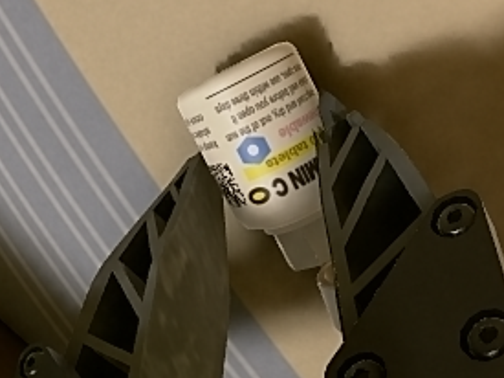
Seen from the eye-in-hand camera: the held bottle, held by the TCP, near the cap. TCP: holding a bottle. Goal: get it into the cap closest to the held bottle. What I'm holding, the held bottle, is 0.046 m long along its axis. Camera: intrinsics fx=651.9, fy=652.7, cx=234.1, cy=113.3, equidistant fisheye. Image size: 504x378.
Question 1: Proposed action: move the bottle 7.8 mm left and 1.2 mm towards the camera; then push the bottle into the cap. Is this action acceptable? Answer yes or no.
No. That move goes the wrong way. Tilt the bottle's rear end 8° right, pivoting on its leading end. Shift the bottle 7.8 mm right and 1.2 mm towards the camera. Then slide it straight in.
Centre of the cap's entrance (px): [364, 262]
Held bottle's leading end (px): [323, 249]
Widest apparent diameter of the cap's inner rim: 85 px
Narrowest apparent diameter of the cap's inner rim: 32 px
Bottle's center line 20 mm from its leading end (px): [284, 172]
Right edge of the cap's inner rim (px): [405, 248]
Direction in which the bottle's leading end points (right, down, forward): [0.46, 0.89, 0.07]
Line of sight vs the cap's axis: 68°
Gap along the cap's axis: 5.7 mm
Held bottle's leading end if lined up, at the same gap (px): [357, 240]
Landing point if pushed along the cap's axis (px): [331, 271]
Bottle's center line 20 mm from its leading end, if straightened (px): [296, 167]
